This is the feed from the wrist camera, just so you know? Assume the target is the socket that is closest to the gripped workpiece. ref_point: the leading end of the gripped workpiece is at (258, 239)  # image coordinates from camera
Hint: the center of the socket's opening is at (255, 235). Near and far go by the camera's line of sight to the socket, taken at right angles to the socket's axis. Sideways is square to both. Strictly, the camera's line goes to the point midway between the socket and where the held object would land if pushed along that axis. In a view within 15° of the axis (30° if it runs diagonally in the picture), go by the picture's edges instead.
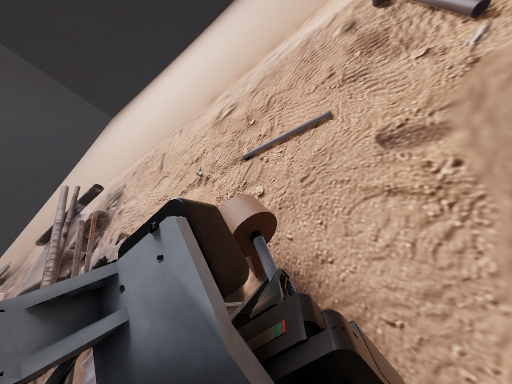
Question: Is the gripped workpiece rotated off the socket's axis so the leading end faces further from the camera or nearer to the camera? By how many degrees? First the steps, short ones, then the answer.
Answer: Leading end at (258, 239)
30 mm back along its center line: (269, 264)
If it were straight, that would be at (275, 259)
The difference has a component of 0.6 px further from the camera
At about 0.46 px/mm, that's 0.6 / 0.46 = 1.3 mm
Its tail end leans asin(1.3 / 30) = 2° that way, so its leading end points nearer to the camera
Final answer: 2 degrees nearer
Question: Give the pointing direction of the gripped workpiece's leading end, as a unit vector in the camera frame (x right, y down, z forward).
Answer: [-0.35, -0.64, 0.69]
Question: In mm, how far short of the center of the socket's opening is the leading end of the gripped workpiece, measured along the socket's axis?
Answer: 6.3 mm
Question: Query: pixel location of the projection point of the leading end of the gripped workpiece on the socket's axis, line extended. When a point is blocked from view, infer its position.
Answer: (258, 239)
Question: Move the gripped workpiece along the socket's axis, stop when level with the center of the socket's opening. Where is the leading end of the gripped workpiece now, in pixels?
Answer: (255, 235)
